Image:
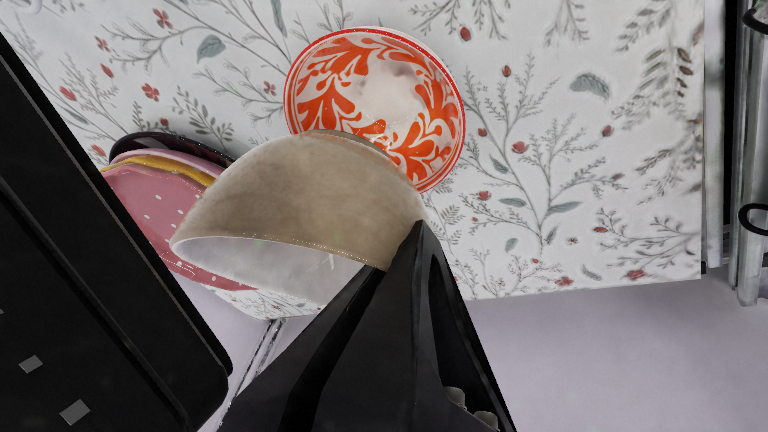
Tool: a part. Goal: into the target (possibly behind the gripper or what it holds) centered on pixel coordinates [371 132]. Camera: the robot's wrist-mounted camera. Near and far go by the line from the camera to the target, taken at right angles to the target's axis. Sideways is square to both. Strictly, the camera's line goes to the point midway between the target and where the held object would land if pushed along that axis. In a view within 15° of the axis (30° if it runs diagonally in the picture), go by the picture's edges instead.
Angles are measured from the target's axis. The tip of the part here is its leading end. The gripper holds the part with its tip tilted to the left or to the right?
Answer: The tip is tilted to the left.
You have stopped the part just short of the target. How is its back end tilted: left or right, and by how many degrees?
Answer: Right, 10°
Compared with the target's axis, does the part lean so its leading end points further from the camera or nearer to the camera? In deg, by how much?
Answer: nearer, 15°
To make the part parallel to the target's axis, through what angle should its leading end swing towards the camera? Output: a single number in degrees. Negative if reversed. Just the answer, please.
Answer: -15
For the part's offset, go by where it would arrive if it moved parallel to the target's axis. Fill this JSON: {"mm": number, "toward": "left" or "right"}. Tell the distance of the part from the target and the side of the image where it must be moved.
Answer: {"mm": 6.4, "toward": "right"}
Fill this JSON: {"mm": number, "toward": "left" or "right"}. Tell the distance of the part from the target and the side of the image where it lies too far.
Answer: {"mm": 6.4, "toward": "left"}
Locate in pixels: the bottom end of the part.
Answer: (342, 165)
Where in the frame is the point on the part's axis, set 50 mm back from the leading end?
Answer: (319, 252)
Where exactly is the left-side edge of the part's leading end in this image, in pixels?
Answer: (286, 147)
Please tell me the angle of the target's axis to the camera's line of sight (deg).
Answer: 36°
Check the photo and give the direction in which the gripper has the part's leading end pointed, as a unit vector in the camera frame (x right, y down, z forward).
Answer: [0.16, -0.90, 0.41]
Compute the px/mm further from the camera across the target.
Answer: 1.3
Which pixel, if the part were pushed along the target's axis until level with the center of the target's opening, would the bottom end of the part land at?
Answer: (360, 130)
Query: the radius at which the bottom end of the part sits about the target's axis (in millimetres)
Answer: 6.8 mm
